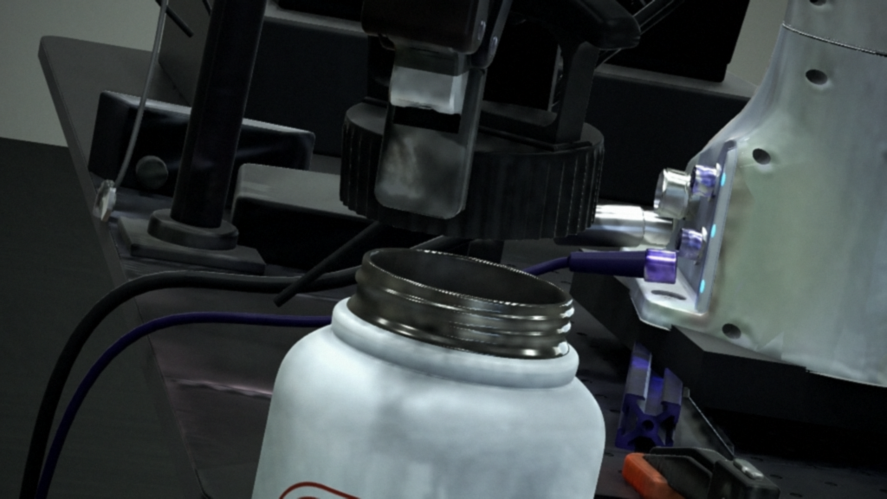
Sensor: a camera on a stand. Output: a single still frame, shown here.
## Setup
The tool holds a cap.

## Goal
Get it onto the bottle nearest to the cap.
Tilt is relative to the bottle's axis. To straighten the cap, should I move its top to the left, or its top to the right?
Top to the right
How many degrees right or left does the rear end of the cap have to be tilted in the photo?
6.3° right.
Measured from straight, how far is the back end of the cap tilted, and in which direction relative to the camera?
4.0°, toward the camera
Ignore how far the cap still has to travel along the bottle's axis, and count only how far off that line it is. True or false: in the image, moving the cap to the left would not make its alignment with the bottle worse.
False
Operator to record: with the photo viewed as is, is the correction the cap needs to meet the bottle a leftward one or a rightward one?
Rightward
